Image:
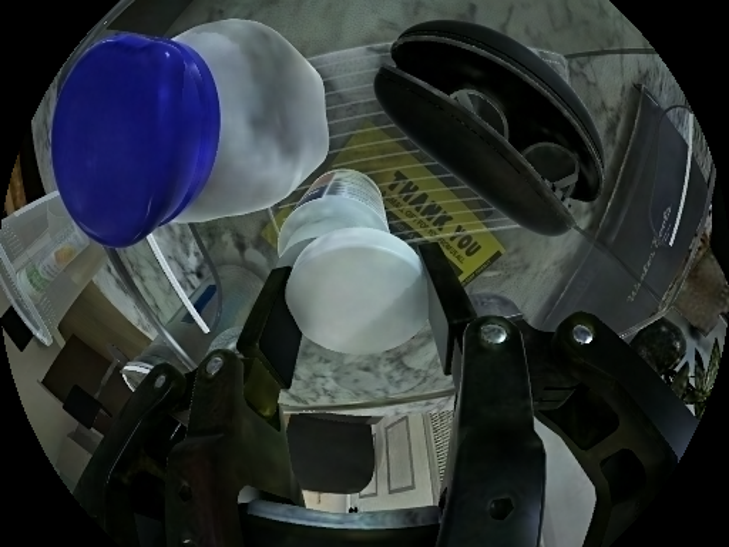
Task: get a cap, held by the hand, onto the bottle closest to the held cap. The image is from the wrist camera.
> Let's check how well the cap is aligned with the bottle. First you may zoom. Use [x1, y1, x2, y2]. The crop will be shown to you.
[210, 140, 490, 420]
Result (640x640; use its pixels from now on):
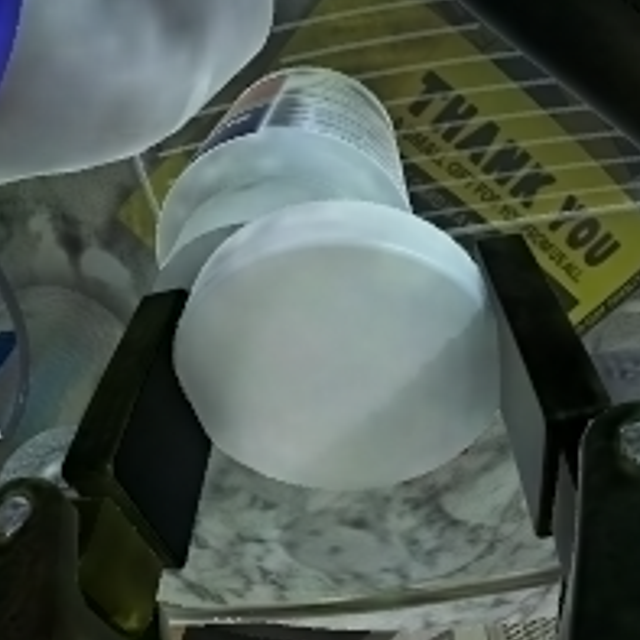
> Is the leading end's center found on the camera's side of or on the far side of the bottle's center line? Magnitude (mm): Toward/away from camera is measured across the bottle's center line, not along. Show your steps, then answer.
Leading end at (341, 341), bottle at (269, 336)
Gap along the axis ≈ 4.5 mm
Pushed straight on, it lands at (341, 323)
Its miss has a component of 20.6 px towards the camera
Scale that way ≈ 5.02 px/mm
Offset = 20.6 / 5.02 = 4.1 mm
=> Camera's side, 4.1 mm
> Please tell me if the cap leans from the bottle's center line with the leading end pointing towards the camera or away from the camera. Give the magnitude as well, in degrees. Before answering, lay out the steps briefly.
Leading end at (341, 341)
10 mm back along its center line: (339, 386)
If it were straight, that would be at (340, 386)
The difference has a component of 0.5 px away from the camera
At about 5.36 px/mm, that's 0.5 / 5.36 = 0.1 mm
Its back end leans asin(0.1 / 10) = 1° that way, so its leading end points towards the camera
=> Towards, 1°
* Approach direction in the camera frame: [-0.01, -0.57, 0.82]
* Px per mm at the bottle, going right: 6.2
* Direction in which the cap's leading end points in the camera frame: [0.01, -0.58, 0.82]
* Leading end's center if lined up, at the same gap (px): (266, 354)
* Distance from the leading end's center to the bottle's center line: 11.8 mm
